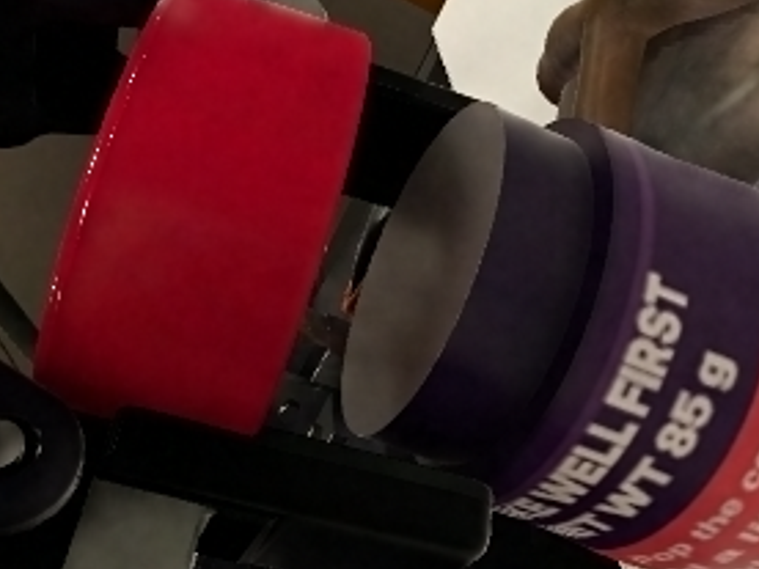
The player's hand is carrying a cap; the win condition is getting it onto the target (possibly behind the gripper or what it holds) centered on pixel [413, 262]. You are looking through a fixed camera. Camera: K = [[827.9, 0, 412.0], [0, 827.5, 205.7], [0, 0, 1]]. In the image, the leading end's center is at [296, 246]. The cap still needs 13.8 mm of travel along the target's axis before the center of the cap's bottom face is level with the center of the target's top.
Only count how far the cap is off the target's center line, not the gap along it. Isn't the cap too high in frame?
No
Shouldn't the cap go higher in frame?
Yes
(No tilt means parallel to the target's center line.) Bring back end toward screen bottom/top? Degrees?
Toward screen top, 5°
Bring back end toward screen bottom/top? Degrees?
Toward screen top, 5°
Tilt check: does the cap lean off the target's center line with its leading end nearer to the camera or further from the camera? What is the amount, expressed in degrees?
3° nearer
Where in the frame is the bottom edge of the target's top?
[348, 429]
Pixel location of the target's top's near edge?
[473, 281]
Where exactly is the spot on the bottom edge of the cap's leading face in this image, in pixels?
[229, 461]
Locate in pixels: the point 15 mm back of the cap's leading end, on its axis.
[167, 207]
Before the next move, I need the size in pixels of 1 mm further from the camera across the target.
2.3
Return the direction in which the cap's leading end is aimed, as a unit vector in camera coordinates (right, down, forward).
[0.93, 0.30, 0.21]
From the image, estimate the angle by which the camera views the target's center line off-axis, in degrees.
74
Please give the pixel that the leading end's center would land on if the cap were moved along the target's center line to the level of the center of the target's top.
[404, 288]
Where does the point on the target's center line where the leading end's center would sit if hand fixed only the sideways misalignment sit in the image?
[307, 219]
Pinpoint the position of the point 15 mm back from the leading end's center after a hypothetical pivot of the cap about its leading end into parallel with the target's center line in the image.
[170, 197]
